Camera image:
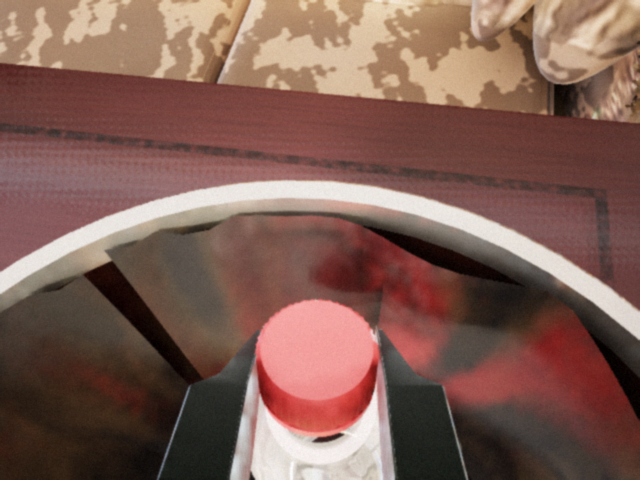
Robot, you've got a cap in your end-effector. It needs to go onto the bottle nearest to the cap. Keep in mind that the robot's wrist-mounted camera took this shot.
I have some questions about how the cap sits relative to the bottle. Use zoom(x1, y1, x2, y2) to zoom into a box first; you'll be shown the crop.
zoom(180, 210, 450, 480)
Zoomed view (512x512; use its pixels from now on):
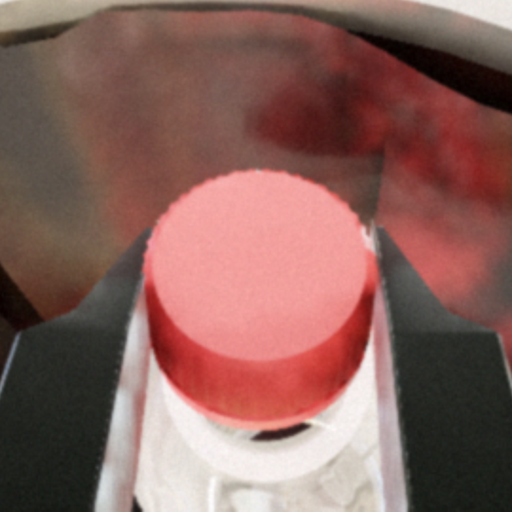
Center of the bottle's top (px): (266, 366)
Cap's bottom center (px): (259, 323)
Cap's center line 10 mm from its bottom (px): (259, 288)
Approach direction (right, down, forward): [0.05, 0.49, 0.87]
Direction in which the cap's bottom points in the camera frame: [0.00, 0.65, 0.76]
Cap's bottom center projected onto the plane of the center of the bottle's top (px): (265, 351)
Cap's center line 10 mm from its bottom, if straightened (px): (255, 302)
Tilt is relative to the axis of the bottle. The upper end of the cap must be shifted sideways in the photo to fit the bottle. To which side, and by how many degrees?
Left, 3°
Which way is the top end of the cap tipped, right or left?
It's tipped right.
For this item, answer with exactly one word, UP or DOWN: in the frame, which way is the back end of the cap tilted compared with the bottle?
UP
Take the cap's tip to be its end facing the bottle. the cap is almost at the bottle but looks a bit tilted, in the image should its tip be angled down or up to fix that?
its tip should be angled up.
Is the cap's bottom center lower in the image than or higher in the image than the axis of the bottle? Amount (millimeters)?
2 mm higher
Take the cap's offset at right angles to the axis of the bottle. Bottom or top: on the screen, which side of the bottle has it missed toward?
top
